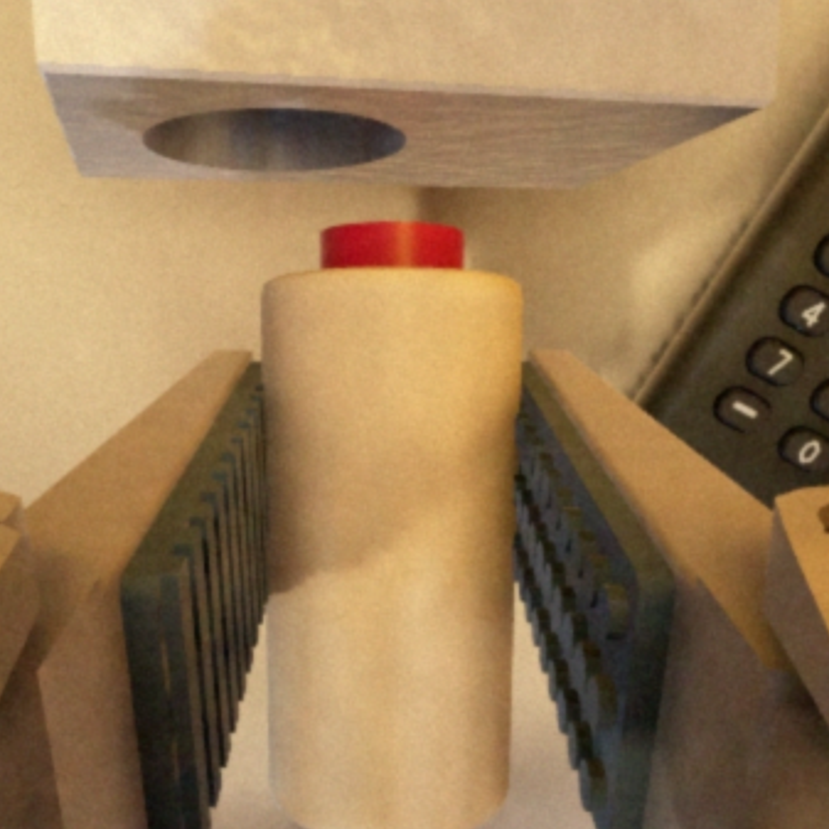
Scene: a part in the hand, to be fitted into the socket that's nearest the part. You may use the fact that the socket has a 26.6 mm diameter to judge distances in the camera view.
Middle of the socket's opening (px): [276, 144]
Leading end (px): [391, 234]
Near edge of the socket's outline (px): [266, 107]
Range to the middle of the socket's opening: 10.3 cm
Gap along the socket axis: 10.0 mm
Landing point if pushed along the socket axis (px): [389, 123]
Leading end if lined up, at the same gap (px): [280, 246]
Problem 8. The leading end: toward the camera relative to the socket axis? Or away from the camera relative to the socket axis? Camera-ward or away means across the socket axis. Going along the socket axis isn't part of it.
Toward
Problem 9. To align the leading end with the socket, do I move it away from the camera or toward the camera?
Away
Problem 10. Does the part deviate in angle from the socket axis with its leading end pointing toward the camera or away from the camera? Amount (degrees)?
Away, 1°
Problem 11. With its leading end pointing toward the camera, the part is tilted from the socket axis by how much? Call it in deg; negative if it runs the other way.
-1
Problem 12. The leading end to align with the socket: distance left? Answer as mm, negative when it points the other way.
11.2
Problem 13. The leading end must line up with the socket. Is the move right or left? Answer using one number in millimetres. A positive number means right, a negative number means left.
-11.2
